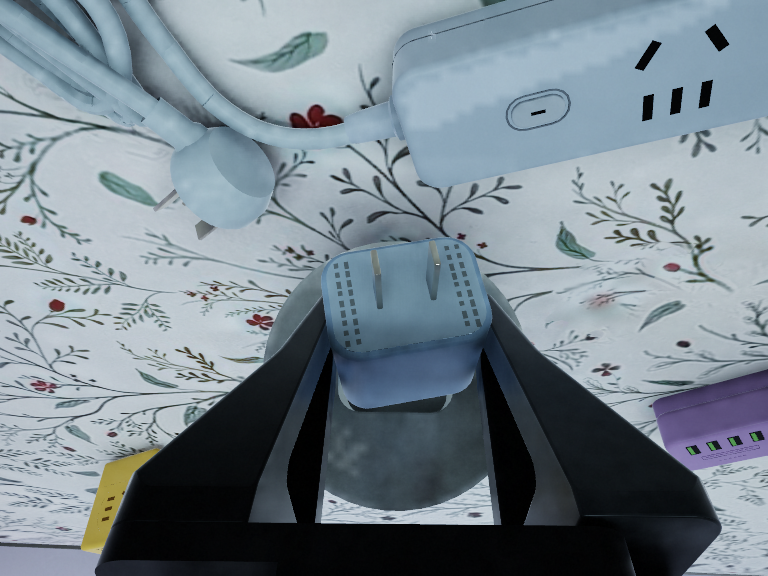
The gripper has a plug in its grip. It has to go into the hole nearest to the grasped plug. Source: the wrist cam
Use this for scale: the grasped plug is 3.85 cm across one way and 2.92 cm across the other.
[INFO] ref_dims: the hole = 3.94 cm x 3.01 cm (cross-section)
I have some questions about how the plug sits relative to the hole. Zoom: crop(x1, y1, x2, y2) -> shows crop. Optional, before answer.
crop(280, 200, 510, 430)
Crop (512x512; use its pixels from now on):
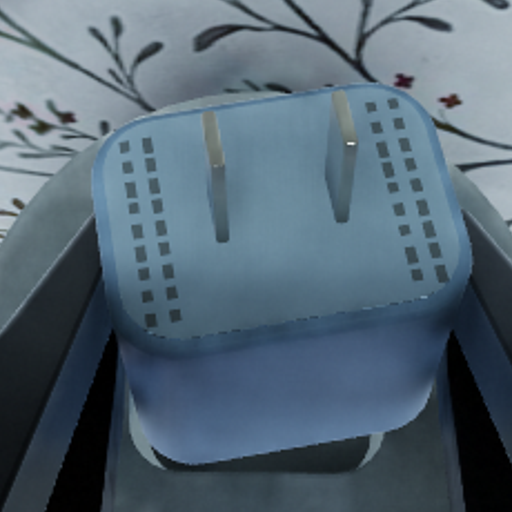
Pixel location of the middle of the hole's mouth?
[257, 373]
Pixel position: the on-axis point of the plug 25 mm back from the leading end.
[276, 264]
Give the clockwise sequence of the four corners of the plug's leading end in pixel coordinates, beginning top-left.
[119, 273], [389, 228], [442, 425], [147, 477]
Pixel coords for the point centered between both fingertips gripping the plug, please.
[280, 245]
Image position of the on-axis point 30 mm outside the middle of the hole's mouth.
[253, 347]
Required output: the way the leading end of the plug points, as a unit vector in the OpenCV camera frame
[0.02, 0.49, 0.87]
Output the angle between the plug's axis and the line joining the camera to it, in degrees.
22
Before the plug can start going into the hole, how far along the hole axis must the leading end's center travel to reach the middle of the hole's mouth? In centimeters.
Unclear when looking along the axis: probably 2.00 to 4.10 cm. A side view would settle it.
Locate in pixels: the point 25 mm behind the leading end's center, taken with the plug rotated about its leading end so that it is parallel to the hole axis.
[274, 317]
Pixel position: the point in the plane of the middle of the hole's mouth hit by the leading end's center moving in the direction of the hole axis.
[275, 370]
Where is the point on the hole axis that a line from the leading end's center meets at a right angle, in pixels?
[253, 350]
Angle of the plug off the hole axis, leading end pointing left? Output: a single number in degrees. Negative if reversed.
1
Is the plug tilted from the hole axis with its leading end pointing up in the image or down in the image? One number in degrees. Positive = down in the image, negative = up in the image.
14
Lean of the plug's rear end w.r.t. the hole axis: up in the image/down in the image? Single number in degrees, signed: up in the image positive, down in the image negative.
14
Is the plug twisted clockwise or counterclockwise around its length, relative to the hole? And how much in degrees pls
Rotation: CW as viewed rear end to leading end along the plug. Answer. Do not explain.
11° counterclockwise
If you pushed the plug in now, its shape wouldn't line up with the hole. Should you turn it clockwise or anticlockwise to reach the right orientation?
Turn it clockwise.
